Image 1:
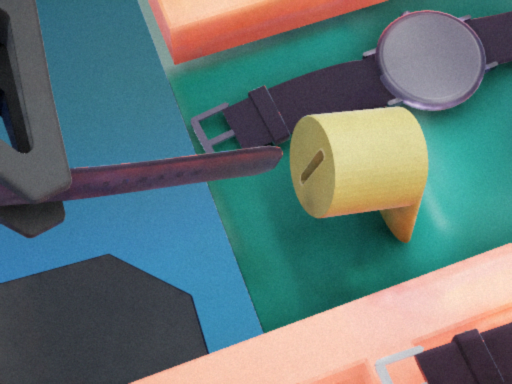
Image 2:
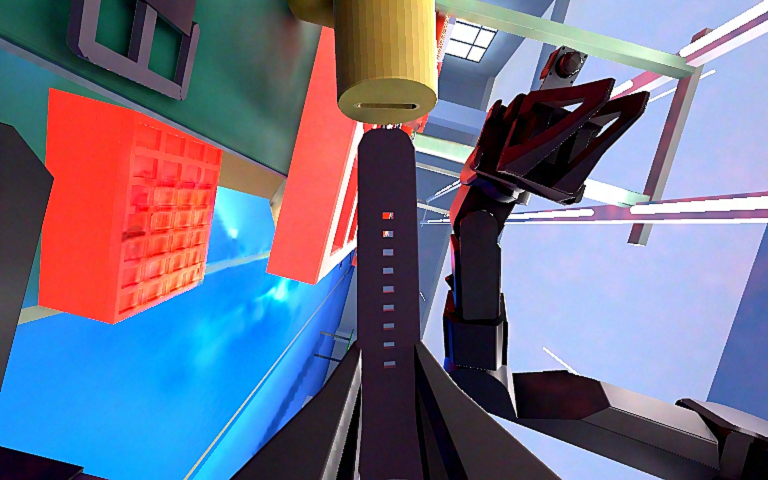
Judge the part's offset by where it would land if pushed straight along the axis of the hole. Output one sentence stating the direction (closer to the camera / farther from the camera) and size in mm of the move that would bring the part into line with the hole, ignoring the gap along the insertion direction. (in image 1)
Move it 3.8 mm closer to the camera.

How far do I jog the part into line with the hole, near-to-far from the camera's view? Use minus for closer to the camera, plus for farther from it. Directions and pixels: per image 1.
-3.8 mm

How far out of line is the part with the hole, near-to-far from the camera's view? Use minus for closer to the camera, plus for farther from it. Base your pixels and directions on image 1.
+3.8 mm

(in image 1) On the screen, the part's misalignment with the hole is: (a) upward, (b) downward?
(a) upward

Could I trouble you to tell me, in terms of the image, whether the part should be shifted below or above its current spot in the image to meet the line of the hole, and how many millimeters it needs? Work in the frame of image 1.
Below, 4.2 mm

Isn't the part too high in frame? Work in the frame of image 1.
Yes
